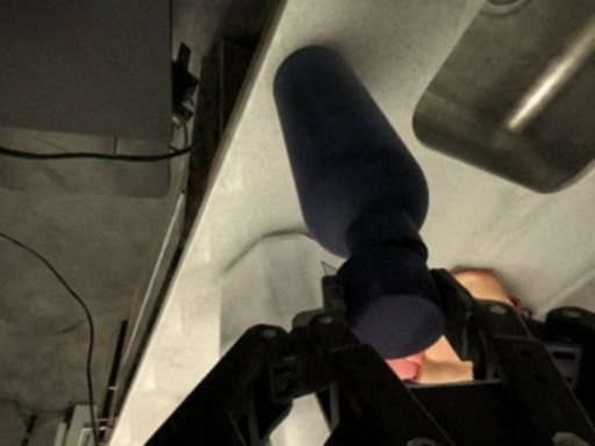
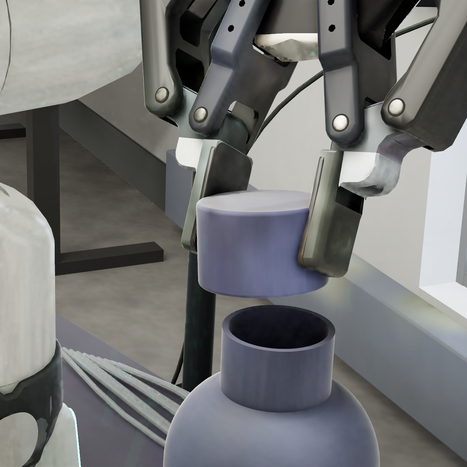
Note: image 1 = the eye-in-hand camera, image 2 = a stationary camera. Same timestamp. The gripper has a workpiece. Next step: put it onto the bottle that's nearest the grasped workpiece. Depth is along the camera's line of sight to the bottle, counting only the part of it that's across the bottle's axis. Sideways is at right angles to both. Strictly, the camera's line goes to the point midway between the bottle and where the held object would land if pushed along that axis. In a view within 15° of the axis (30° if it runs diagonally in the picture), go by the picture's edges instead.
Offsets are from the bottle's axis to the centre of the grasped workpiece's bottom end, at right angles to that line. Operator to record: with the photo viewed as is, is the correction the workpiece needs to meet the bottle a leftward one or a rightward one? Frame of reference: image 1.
Rightward
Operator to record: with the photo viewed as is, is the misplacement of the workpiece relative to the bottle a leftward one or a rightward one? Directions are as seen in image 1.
Leftward
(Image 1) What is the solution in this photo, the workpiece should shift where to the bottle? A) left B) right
B
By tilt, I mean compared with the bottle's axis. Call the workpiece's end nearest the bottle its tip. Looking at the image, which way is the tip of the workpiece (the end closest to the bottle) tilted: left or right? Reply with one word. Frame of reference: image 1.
right
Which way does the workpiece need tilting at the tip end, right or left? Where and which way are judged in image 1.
Left
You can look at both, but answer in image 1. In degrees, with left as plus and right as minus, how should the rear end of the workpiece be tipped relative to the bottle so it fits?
-5°
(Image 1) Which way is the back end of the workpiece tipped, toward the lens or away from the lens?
Toward the lens
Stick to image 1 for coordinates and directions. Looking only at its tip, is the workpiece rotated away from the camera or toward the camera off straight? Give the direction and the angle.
Away from the camera, 7°
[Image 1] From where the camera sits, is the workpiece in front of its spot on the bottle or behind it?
in front
